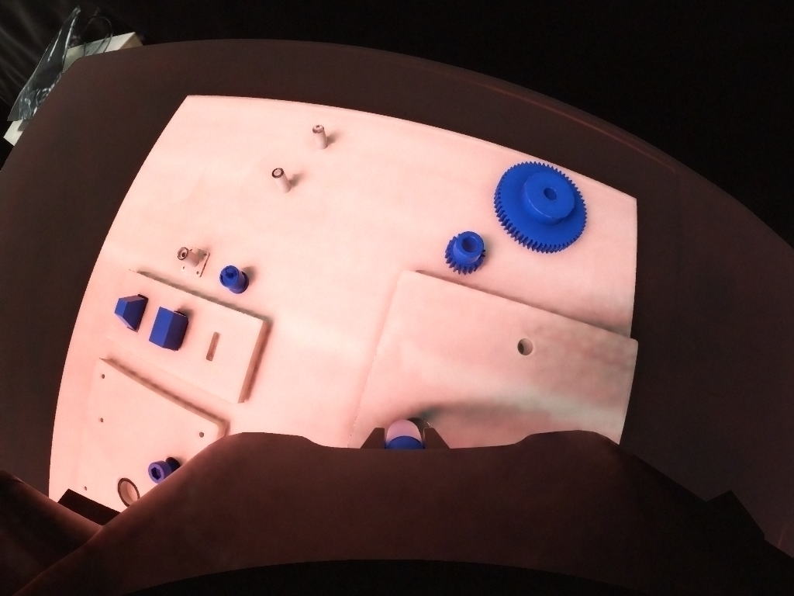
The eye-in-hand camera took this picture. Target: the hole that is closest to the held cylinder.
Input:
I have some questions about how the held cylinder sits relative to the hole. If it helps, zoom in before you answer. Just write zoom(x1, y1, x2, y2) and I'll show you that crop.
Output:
zoom(360, 370, 460, 470)
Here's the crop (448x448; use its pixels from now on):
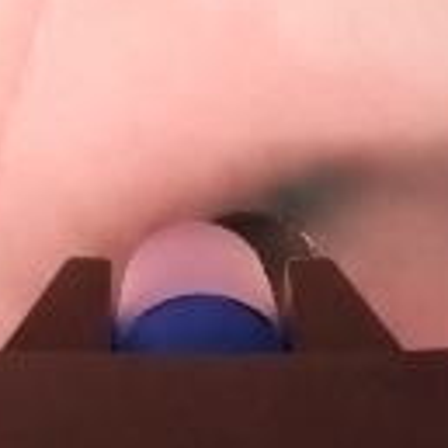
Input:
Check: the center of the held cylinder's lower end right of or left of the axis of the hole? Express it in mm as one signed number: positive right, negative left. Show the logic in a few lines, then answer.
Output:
Leading end at (195, 290), hole at (247, 286)
Gap along the axis ≈ 1.5 mm
Pushed straight in, it lands at (194, 288)
Its miss has a component of 52.6 px left
Scale that way ≈ 9.0 px/mm
Offset = 52.6 / 9.0 = 5.8 mm
=> -5.8
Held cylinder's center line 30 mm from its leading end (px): (198, 342)
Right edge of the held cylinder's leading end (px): (266, 289)
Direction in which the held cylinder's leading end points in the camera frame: [0.01, 0.22, 0.97]
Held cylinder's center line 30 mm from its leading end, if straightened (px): (202, 340)
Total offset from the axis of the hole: 5.8 mm
